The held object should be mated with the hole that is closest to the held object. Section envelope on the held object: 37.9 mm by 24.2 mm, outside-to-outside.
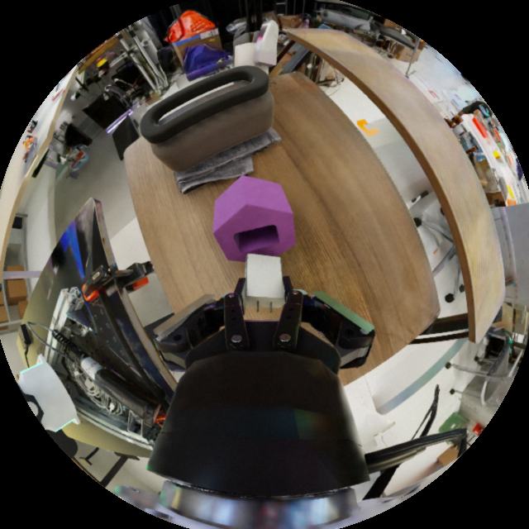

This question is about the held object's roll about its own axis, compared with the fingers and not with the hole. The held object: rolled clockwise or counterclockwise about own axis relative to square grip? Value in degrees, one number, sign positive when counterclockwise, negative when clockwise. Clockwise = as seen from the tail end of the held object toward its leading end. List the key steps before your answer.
Across its leading end, its midline runs from (245, 260) to (280, 263)
Square in the fingers, that would run from (246, 262) to (281, 261)
So it's rolled about 11° clockwise
So: -11
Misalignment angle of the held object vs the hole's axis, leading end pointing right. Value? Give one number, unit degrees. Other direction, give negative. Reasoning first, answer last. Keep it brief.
Leading end at (263, 261)
50 mm back along its center line: (264, 304)
If it were straight, that would be at (271, 303)
The difference has a component of 7.2 px left
At about 1.07 px/mm, that's 7.2 / 1.07 = 6.7 mm
Its tail end leans asin(6.7 / 50) = 8° that way, so its leading end points right
So: 8
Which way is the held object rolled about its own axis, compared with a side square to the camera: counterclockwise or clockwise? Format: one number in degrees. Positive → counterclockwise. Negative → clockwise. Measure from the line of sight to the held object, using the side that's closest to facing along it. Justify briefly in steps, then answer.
Across its leading end, its midline runs from (245, 260) to (280, 263)
Square to the camera, that would run from (245, 261) to (281, 261)
So it's rolled about 9° clockwise
So: -9
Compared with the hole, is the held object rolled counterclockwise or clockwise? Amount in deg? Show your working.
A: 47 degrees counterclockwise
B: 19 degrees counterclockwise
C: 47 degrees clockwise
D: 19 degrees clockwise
Across its leading end, its midline runs from (245, 260) to (280, 263)
Matched to the hole, that would run from (246, 263) to (280, 259)
So it's rolled about 19° clockwise
So: D
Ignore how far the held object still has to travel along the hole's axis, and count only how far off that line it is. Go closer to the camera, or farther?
Closer.
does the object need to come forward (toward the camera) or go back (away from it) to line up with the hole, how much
forward, 28.7 mm
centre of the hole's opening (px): (257, 239)
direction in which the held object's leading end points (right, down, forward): [-0.01, -0.80, 0.59]
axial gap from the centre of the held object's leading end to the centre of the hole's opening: 7.1 mm
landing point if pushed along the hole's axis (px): (262, 256)
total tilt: 8 degrees
